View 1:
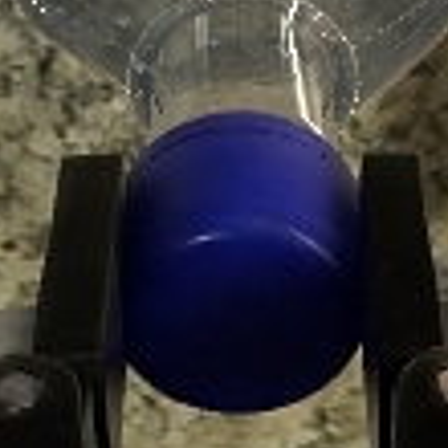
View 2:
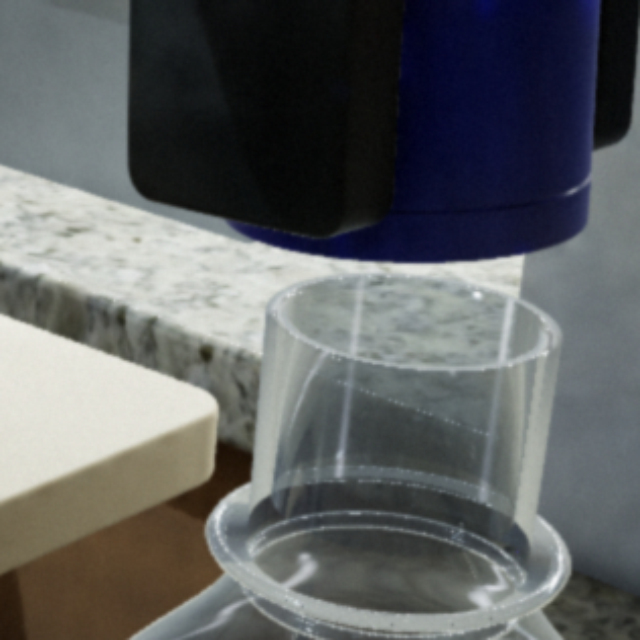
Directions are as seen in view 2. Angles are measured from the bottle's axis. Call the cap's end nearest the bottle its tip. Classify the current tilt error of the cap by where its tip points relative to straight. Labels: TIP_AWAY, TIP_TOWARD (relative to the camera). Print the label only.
TIP_TOWARD
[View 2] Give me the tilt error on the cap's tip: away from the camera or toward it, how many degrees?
Toward the camera, 2°
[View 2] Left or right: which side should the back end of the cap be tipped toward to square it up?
Right
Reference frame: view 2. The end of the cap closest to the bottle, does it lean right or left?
It leans right.
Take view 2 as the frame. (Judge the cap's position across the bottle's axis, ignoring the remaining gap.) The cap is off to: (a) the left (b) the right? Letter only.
a
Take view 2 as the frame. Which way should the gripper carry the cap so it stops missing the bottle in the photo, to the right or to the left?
It should carry it to the right.
